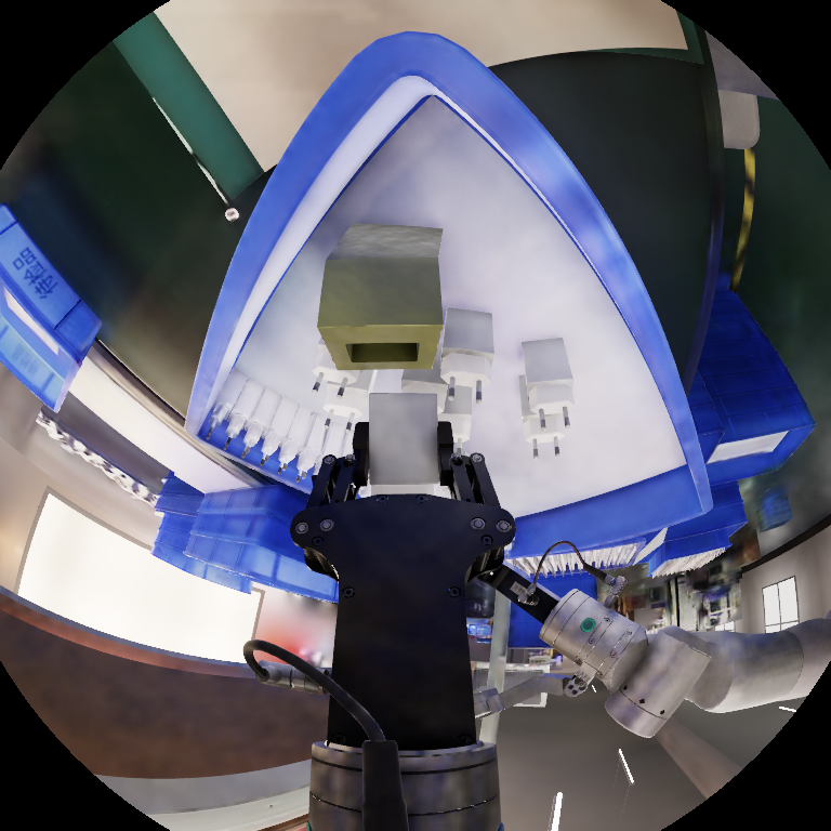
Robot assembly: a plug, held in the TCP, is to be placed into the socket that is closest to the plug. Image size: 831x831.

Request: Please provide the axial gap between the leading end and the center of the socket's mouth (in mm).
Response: 26.9

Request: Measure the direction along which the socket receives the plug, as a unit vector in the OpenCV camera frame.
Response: [-0.02, -0.97, 0.23]

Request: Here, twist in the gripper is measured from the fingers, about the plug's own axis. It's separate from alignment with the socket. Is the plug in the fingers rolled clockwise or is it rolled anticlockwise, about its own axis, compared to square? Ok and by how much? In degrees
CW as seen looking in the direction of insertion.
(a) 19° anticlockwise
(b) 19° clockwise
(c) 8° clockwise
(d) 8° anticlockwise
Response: c

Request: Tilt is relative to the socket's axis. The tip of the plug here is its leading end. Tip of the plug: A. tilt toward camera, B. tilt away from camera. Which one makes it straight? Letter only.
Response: B

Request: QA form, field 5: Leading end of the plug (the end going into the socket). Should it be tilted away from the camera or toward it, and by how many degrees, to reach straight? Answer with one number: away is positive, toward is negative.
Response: 7°

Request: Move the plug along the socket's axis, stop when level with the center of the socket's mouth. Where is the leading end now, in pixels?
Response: [401, 352]

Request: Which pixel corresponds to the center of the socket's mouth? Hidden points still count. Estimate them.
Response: [383, 353]

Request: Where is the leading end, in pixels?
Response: [401, 396]

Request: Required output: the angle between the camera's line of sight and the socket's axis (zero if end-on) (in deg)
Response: 66

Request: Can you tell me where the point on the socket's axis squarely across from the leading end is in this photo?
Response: [382, 396]

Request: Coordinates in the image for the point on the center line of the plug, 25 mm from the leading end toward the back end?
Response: [402, 440]
